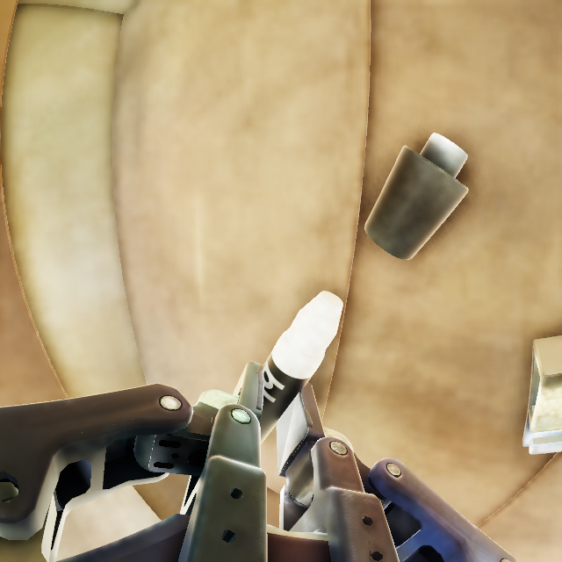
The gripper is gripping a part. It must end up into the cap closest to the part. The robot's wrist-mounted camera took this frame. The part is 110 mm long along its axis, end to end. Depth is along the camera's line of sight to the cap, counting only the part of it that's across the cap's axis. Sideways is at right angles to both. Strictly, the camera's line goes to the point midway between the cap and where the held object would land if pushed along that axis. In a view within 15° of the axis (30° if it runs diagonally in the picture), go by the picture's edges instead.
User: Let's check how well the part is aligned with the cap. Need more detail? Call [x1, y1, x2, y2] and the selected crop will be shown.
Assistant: [240, 150, 540, 450]
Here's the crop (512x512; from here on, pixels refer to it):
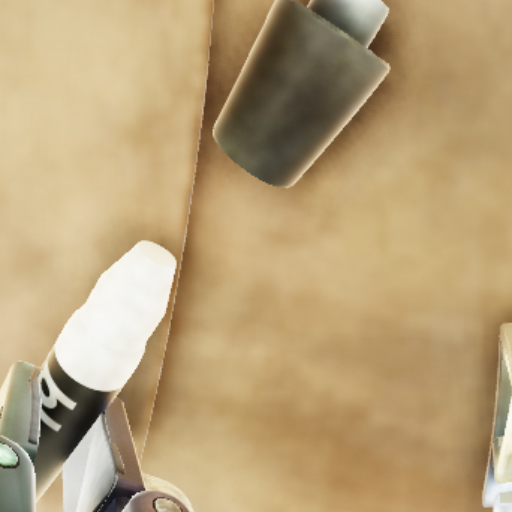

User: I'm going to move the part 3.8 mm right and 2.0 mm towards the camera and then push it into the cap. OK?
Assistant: No. Tilt the part's back end 4 degrees left and 10 degrees away from the camera, pivoting on its leading end. Then make that move, and slide it straight in.

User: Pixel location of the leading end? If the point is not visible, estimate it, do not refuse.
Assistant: (157, 253)

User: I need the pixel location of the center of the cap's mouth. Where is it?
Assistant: (253, 155)

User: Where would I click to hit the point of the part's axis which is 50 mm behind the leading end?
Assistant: (53, 419)

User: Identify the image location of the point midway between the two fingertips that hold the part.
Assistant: (55, 410)

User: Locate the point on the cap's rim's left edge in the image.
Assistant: (215, 127)

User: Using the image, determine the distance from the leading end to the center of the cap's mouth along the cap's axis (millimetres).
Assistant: 26.6 mm

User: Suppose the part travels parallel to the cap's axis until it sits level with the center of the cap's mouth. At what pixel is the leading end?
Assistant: (236, 138)
